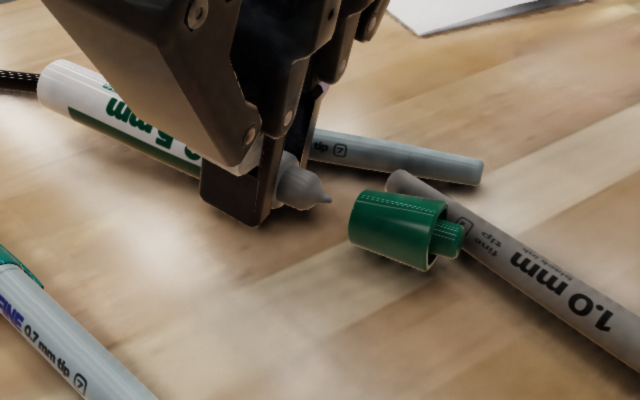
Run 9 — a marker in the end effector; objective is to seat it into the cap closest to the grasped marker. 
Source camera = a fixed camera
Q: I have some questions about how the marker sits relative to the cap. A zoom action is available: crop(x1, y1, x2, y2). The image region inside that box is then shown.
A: crop(240, 130, 410, 300)
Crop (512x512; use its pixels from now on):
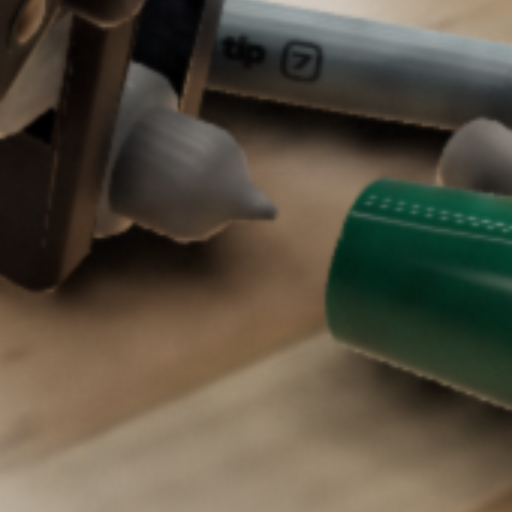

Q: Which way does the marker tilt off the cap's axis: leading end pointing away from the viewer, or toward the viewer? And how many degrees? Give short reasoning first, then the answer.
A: Leading end at (276, 215)
10 mm back along its center line: (187, 177)
If it were straight, that would be at (185, 189)
The difference has a component of 2.5 px toward the viewer
At about 4.04 px/mm, that's 2.5 / 4.04 = 0.6 mm
Its tail end leans asin(0.6 / 10) = 3° that way, so its leading end points away from the viewer
=> Away, 3°

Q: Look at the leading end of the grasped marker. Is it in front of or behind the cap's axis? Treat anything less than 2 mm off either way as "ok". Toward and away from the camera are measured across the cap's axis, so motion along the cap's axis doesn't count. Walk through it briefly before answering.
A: Leading end at (276, 215), cap at (360, 259)
Gap along the axis ≈ 11.8 mm
Pushed straight in, it lands at (389, 248)
Its miss has a component of 24.9 px away from the viewer
Scale that way ≈ 3.27 px/mm
Offset = 24.9 / 3.27 = 7.6 mm
=> Behind

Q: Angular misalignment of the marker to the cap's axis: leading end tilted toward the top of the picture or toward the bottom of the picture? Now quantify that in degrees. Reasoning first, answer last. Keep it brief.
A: Leading end at (276, 215)
10 mm back along its center line: (187, 177)
If it were straight, that would be at (185, 189)
The difference has a component of 12.2 px toward the top of the picture
At about 10.15 px/mm, that's 12.2 / 10.15 = 1.2 mm
Its tail end leans asin(1.2 / 10) = 7° that way, so its leading end points toward the bottom of the picture
=> Down, 7°

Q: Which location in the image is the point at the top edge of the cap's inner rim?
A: (381, 185)

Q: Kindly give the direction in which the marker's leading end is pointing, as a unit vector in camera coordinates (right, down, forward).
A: [0.87, 0.38, -0.31]

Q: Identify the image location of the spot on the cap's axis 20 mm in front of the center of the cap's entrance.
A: (167, 203)
